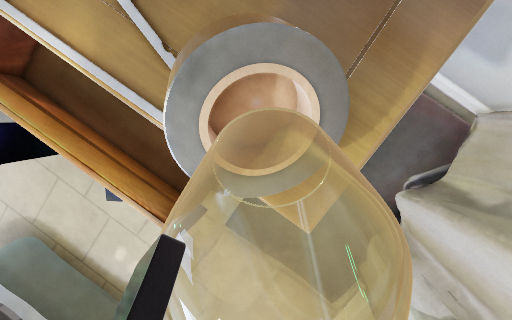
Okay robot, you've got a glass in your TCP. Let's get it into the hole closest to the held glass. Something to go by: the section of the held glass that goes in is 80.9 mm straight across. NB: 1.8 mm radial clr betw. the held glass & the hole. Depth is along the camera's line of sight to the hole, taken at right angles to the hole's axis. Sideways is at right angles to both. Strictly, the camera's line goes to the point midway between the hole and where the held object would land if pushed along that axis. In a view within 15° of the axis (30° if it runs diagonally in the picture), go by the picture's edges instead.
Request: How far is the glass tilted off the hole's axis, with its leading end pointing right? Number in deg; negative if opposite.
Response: 11

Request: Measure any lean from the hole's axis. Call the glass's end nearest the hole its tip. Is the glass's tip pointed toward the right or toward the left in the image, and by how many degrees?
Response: Toward the right, 11°

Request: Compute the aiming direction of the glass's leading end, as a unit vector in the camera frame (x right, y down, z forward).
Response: [0.01, -0.55, 0.84]

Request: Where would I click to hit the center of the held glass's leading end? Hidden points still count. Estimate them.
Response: (271, 162)

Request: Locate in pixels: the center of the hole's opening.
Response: (261, 125)

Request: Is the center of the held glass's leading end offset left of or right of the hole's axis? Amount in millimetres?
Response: 4.4 mm left

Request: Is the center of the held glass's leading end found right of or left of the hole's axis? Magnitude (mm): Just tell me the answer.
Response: 4.4 mm left

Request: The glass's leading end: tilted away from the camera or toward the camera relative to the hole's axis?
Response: Away

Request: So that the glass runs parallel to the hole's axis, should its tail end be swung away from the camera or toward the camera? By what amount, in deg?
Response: 5° away

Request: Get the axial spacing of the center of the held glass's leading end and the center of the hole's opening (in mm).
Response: 67.1

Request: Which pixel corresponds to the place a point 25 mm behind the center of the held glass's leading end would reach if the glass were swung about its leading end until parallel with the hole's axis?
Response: (283, 189)

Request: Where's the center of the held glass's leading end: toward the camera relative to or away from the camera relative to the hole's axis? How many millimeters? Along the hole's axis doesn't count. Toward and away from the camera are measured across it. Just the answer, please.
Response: 13.0 mm toward

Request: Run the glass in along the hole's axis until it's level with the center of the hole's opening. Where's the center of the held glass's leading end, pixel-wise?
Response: (250, 114)

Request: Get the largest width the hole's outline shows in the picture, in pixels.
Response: 107

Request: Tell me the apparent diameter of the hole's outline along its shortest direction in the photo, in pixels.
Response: 94
